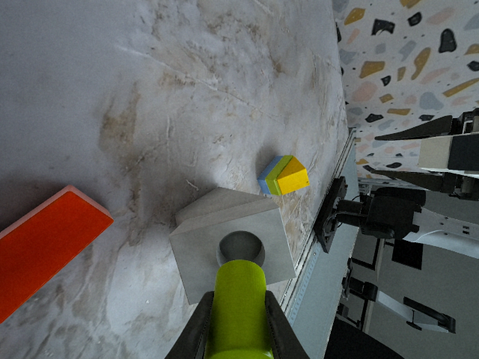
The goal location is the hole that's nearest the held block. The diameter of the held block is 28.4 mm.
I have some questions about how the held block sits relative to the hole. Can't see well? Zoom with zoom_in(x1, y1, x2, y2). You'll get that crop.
zoom_in(110, 149, 320, 359)
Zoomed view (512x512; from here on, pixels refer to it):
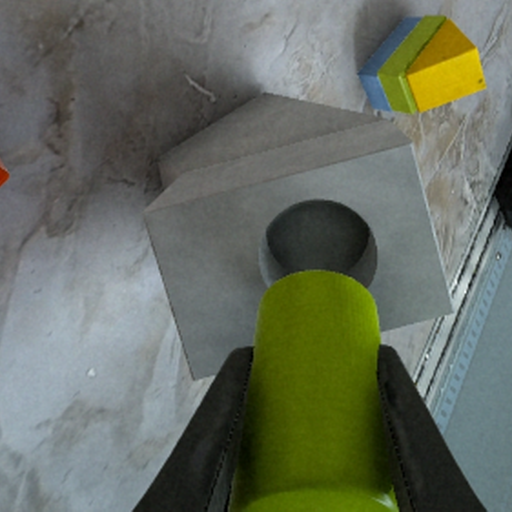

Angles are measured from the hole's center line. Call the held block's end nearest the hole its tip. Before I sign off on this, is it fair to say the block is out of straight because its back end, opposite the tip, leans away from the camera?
Yes

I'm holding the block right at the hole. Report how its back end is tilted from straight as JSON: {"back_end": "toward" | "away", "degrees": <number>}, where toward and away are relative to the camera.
{"back_end": "away", "degrees": 20}

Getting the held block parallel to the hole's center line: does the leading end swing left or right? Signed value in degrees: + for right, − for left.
-1

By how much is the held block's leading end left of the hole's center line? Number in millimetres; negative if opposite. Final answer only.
1

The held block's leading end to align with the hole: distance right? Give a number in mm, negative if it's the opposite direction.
1

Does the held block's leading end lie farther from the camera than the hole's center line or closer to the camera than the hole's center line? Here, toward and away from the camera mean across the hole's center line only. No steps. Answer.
farther

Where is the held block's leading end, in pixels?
(317, 309)

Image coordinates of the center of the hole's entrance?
(318, 257)

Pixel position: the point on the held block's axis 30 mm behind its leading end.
(316, 470)

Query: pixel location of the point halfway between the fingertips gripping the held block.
(317, 364)

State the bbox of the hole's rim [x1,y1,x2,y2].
[258, 199, 377, 314]

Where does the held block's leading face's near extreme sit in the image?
(316, 267)

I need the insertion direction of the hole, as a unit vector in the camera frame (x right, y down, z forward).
[-0.01, -0.07, 1.00]

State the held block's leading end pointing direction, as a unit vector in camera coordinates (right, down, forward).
[0.01, -0.41, 0.91]

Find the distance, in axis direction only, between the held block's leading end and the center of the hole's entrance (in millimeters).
11 mm

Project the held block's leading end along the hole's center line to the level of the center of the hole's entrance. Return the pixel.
(317, 283)

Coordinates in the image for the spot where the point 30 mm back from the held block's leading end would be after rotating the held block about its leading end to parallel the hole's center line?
(319, 423)
